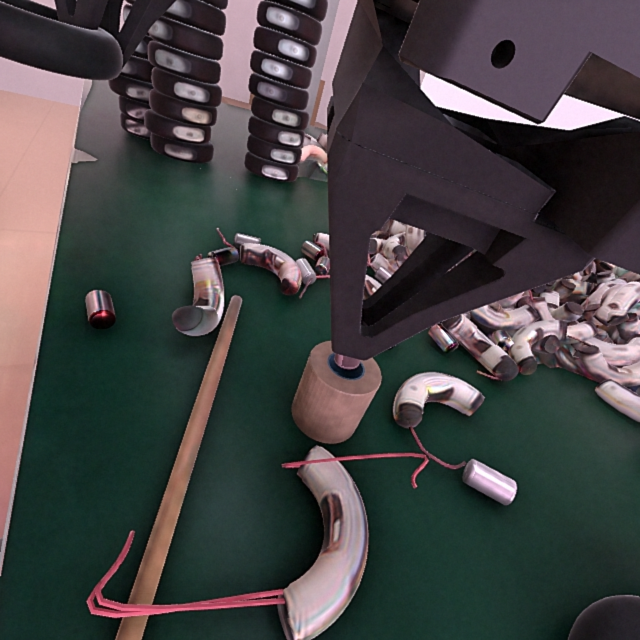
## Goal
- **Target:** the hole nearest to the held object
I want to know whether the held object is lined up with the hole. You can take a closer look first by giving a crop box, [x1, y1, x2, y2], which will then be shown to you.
[290, 310, 390, 410]
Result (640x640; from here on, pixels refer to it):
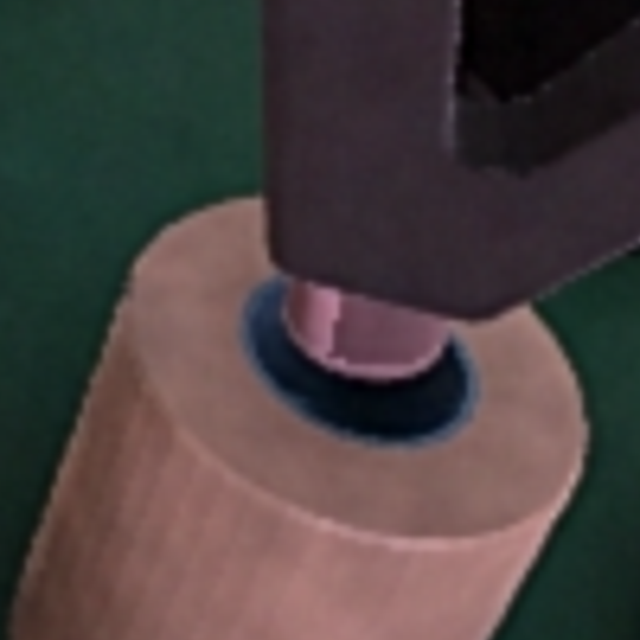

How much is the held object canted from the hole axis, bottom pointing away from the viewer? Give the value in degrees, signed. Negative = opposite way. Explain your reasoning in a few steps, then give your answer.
If it were straight, the held object would be seen about 52° from end-on
It's seen about 45° from end-on
Its back end leans 52 - 45 = 7° toward the viewer, so its bottom points away from the viewer
Answer: 7

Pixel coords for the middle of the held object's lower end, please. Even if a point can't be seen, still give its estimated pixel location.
[364, 323]

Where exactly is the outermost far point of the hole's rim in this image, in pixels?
[388, 291]

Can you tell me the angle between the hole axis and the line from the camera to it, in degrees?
51 degrees

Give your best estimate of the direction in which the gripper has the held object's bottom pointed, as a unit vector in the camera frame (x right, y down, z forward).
[-0.10, 0.77, 0.63]

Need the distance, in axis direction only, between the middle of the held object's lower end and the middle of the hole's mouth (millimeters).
2.7 mm

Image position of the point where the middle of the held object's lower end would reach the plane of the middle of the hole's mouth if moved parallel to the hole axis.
[351, 353]
